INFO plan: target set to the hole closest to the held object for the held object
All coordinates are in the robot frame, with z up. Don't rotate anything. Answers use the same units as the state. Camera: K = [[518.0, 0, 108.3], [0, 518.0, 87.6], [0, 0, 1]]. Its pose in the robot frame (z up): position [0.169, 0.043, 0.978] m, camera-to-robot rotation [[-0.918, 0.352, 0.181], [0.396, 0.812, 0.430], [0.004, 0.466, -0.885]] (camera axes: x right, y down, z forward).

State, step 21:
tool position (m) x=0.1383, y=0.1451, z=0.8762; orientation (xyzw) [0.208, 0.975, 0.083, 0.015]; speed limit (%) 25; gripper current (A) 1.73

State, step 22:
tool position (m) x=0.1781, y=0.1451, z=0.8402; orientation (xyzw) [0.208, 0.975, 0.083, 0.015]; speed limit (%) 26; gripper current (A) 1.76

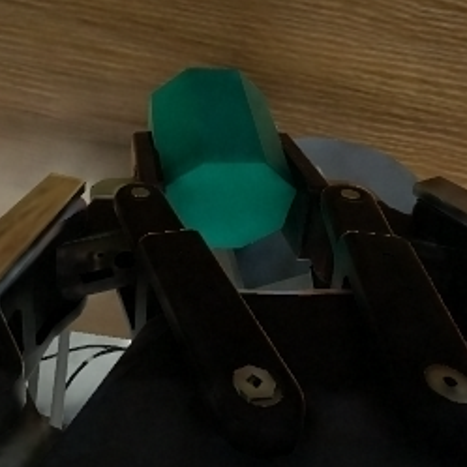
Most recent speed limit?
26%
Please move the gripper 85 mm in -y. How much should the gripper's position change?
x=0.0000, y=-0.0850, z=0.0000
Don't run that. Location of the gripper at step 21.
x=0.1383, y=0.1451, z=0.8762
